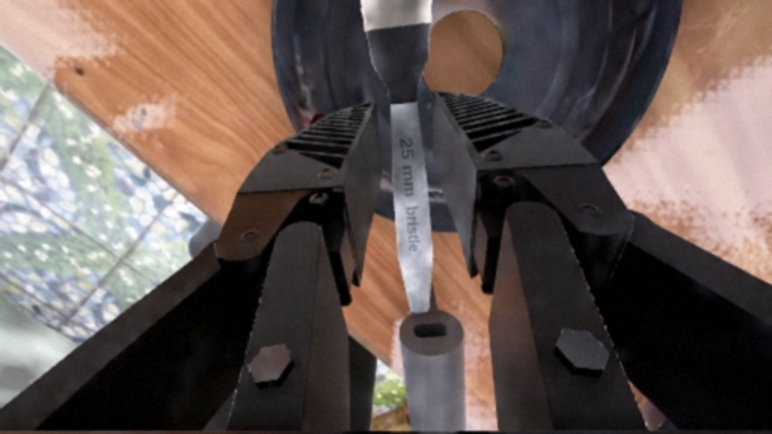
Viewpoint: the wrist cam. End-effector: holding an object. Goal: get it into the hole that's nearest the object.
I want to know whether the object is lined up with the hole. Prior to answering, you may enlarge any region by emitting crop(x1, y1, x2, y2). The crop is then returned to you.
crop(310, 200, 480, 370)
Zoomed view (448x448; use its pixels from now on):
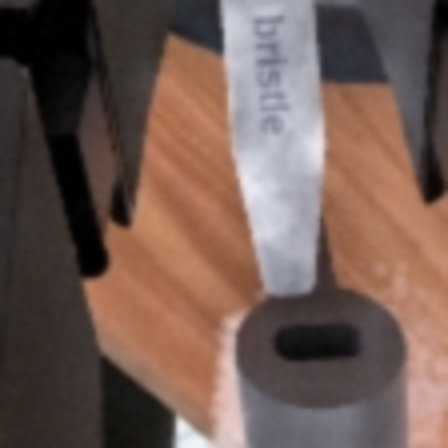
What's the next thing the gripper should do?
Shift the object 4 mm right and 7 mm towards the camera. Then guide it straight in.
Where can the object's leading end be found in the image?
(288, 283)
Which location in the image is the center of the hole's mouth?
(318, 341)
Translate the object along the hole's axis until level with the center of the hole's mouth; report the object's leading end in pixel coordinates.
(291, 314)
